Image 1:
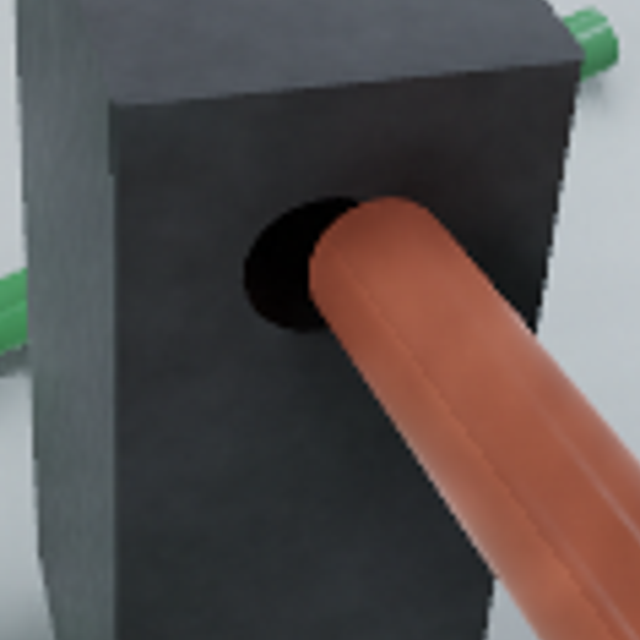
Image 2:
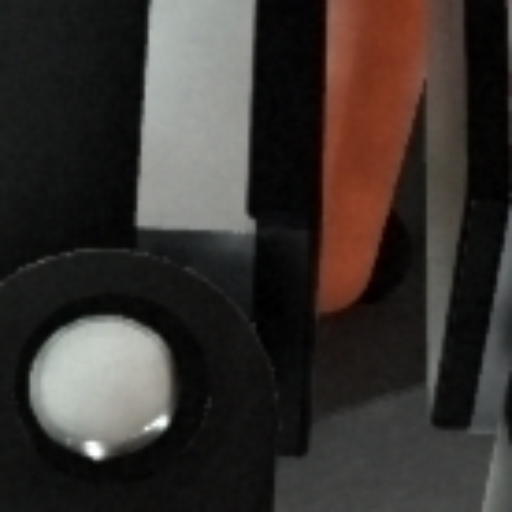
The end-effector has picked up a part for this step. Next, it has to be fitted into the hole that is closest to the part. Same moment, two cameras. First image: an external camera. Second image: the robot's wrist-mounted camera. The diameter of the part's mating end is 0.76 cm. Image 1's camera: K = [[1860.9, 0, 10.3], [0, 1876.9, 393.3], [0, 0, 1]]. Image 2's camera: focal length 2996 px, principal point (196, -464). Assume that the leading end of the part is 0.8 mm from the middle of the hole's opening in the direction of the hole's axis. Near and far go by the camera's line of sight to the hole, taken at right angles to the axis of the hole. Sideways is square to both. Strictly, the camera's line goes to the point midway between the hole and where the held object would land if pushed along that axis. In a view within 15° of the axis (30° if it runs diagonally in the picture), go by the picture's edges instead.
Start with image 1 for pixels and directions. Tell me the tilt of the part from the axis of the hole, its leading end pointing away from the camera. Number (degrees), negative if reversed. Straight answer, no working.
5
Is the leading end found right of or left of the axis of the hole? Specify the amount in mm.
right, 2.6 mm
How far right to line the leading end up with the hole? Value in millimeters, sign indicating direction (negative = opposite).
-2.6
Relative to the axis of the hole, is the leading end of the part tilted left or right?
left
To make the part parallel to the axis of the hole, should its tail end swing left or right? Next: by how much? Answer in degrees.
left, 6°
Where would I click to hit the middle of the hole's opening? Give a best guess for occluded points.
(322, 266)
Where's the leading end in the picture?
(377, 265)
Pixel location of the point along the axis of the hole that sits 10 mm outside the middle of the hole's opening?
(375, 384)
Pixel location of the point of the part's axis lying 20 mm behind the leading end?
(539, 478)
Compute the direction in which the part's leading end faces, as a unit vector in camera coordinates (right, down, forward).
[-0.18, -0.51, 0.84]
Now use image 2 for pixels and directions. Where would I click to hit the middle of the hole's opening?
(353, 249)
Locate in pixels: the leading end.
(320, 259)
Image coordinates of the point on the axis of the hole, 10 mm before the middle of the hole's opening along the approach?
(365, 194)
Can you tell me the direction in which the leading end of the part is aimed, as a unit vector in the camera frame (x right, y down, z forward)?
[-0.01, 0.46, 0.89]
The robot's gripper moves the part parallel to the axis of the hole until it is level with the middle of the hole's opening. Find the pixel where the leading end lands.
(319, 263)
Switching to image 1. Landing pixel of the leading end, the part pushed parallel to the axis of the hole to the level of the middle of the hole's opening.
(373, 257)
